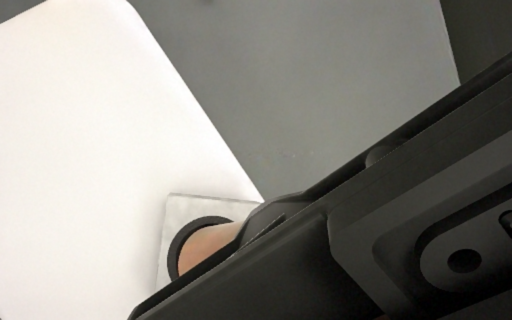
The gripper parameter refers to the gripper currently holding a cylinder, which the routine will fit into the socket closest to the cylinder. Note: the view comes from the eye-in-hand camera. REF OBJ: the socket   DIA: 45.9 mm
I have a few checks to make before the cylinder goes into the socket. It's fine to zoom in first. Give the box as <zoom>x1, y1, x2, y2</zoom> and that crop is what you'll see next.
<zoom>160, 180, 300, 320</zoom>
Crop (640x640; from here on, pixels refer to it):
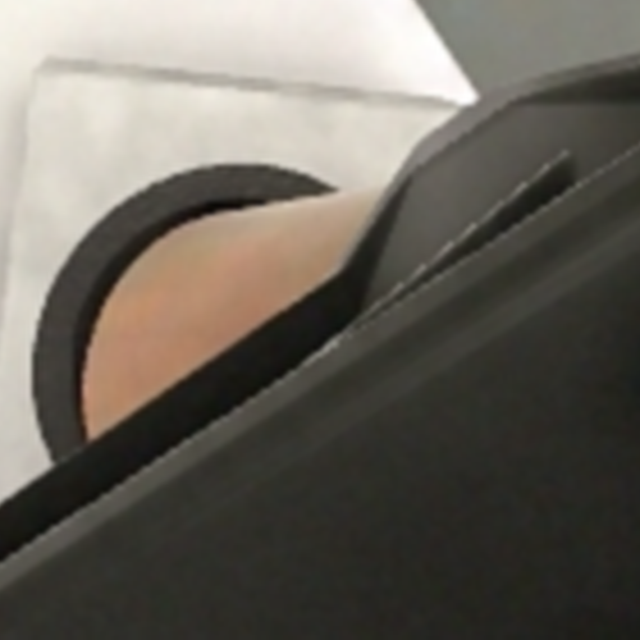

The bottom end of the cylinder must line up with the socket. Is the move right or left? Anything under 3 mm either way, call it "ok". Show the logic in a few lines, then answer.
Leading end at [241, 376], socket at [234, 359]
Gap along the axis ≈ 10.5 mm
Pushed straight in, it lands at [235, 355]
Its miss has a component of 2.3 px right
Scale that way ≈ 7.15 px/mm
Offset = 2.3 / 7.15 = 0.3 mm
Answer: ok

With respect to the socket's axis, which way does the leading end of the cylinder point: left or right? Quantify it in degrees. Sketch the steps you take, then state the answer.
Leading end at [241, 376]
10 mm back along its center line: [273, 378]
If it were straight, that would be at [247, 398]
The difference has a component of 30.3 px right
At about 7.9 px/mm, that's 30.3 / 7.9 = 3.8 mm
Its tail end leans asin(3.8 / 10) = 22° that way, so its leading end points left
Answer: left, 22°

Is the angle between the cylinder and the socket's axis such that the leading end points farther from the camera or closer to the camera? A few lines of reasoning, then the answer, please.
Leading end at [241, 376]
10 mm back along its center line: [273, 378]
If it were straight, that would be at [247, 398]
The difference has a component of 8.3 px closer to the camera
At about 7.69 px/mm, that's 8.3 / 7.69 = 1.1 mm
Its tail end leans asin(1.1 / 10) = 6° that way, so its leading end points farther from the camera
Answer: farther
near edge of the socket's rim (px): [191, 205]
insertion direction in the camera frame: [-0.22, 0.05, 0.97]
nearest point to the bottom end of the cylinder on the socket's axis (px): [239, 380]
